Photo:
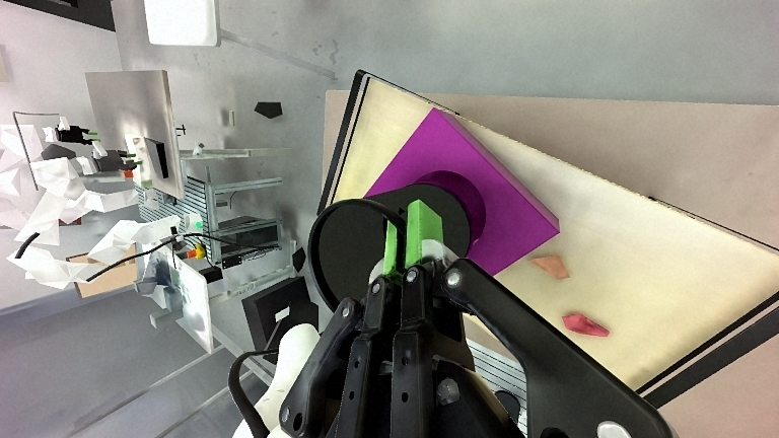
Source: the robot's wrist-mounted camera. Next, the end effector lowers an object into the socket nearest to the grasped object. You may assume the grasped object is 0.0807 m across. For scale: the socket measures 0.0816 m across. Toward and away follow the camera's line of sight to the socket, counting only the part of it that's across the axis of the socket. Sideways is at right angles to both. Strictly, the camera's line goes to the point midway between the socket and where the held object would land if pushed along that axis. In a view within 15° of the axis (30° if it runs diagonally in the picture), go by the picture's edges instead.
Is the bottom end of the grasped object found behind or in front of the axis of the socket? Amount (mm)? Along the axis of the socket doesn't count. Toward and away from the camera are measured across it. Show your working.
Leading end at [427, 228], socket at [441, 214]
Gap along the axis ≈ 29.8 mm
Pushed straight in, it lands at [439, 221]
Its miss has a component of 5.0 px away from the viewer
Scale that way ≈ 0.97 px/mm
Offset = 5.0 / 0.97 = 5.2 mm
Answer: behind, 5.2 mm

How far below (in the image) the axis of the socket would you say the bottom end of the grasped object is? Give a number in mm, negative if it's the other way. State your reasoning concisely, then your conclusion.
Leading end at [427, 228], socket at [441, 214]
Gap along the axis ≈ 29.8 mm
Pushed straight in, it lands at [439, 221]
Its miss has a component of 5.2 px toward the bottom of the picture
Scale that way ≈ 1.05 px/mm
Offset = 5.2 / 1.05 = 5.0 mm
Answer: 5.0

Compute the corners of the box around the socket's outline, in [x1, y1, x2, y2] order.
[403, 170, 486, 254]

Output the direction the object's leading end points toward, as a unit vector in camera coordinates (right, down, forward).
[0.51, -0.21, 0.83]

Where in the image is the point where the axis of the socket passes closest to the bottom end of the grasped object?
[428, 220]
